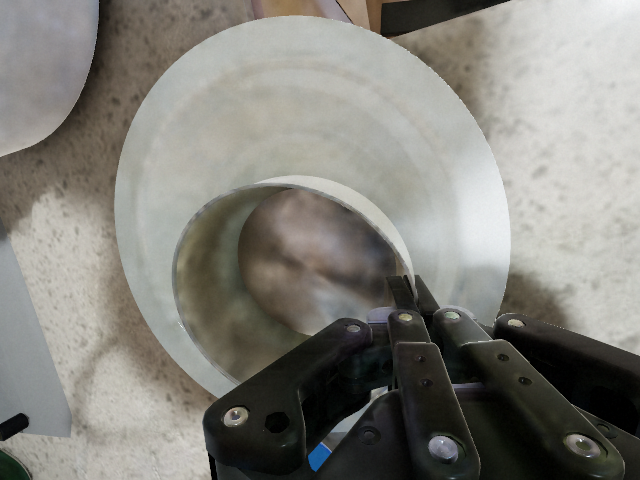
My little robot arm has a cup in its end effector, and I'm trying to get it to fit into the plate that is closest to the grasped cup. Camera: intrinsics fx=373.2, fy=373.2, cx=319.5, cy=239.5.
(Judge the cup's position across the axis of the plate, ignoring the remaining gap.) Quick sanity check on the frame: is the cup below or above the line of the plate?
Below
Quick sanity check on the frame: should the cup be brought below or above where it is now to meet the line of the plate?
Above
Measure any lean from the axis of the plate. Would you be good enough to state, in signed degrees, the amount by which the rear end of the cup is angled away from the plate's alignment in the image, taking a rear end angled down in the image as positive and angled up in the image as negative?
+9°
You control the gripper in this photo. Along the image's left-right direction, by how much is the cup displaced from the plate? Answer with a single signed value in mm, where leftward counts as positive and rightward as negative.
-23.5 mm
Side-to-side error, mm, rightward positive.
23.5 mm
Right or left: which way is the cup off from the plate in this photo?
It's off to the right.
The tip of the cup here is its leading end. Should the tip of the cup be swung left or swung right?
It should be swung right.
